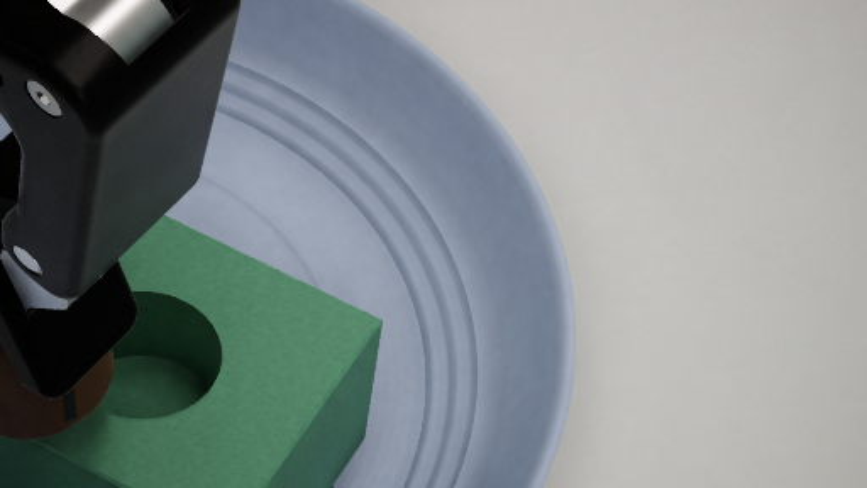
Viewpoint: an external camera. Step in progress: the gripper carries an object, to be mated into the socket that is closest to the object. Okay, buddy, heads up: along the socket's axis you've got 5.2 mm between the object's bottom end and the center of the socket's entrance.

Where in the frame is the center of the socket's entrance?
(141, 353)

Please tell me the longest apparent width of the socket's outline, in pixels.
161 px

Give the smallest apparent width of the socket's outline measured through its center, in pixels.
127 px

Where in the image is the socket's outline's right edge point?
(222, 352)

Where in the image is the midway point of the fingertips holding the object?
(22, 322)

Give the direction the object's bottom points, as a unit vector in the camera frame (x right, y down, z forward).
[0.15, 0.68, 0.72]

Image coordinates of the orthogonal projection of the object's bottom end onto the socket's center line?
(142, 335)

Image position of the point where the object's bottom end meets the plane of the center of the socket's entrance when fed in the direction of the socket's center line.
(42, 402)

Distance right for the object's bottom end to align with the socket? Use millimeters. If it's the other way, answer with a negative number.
16.8

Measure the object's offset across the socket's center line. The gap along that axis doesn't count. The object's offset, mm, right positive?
-16.8 mm

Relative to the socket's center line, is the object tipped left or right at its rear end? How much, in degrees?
Left, 15°

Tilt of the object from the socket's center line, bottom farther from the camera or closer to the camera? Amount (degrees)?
Closer, 5°

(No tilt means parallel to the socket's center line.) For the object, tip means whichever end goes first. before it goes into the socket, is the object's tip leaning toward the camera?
yes

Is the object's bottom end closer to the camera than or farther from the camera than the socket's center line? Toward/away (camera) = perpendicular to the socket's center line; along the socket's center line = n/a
Closer

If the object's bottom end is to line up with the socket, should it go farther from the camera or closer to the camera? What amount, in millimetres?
Farther, 10.2 mm
